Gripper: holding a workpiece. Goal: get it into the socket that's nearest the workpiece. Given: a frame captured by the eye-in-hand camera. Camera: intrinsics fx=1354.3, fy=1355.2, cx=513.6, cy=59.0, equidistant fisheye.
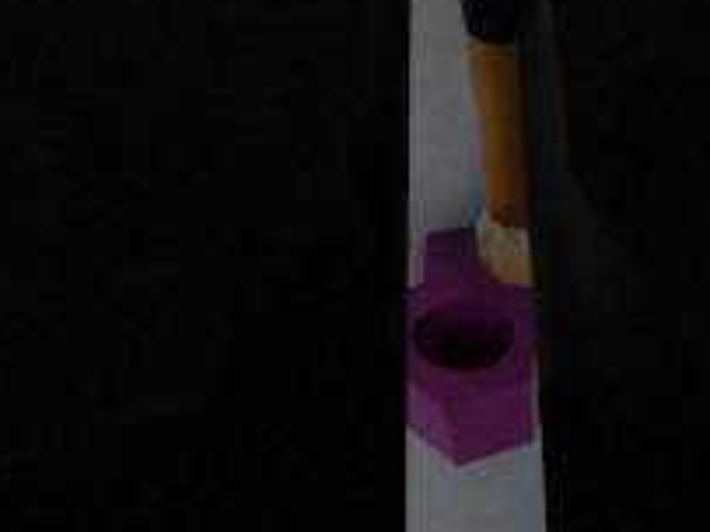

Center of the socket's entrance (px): (463, 334)
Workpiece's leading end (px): (527, 270)
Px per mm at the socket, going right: 7.2
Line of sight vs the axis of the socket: 31.3°
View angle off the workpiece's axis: 29.9°
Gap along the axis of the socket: 11 mm
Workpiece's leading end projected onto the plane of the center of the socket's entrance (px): (531, 315)
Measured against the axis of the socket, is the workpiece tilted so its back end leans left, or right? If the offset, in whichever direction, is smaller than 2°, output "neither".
neither
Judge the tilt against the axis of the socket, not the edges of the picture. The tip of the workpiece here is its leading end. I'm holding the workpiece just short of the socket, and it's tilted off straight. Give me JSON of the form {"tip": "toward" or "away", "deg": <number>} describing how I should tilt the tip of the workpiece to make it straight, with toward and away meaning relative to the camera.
{"tip": "toward", "deg": 3.7}
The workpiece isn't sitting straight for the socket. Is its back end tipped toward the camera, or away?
Toward
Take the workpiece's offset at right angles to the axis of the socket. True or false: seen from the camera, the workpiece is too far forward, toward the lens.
False
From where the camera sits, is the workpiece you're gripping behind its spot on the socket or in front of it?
Behind
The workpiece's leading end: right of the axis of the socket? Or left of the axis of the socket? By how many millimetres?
Right, 10 mm
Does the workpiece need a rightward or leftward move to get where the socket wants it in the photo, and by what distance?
Leftward, 10 mm
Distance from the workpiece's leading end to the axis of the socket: 10 mm
